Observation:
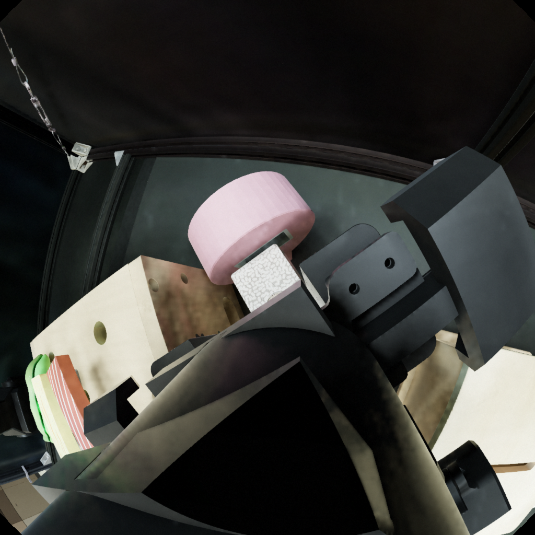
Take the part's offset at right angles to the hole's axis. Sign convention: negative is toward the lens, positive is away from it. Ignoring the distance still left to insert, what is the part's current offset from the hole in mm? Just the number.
-4.1
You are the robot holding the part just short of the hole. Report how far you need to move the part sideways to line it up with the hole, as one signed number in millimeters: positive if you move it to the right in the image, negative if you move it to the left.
+8.4 mm
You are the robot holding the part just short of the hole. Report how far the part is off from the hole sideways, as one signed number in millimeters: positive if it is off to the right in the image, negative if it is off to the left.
-8.4 mm
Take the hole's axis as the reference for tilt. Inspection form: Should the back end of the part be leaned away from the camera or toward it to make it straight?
The back end should be leaned 5° away from the camera.
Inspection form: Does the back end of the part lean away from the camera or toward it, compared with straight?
The back end leans 5° toward the camera.
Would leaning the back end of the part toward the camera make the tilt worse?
Yes
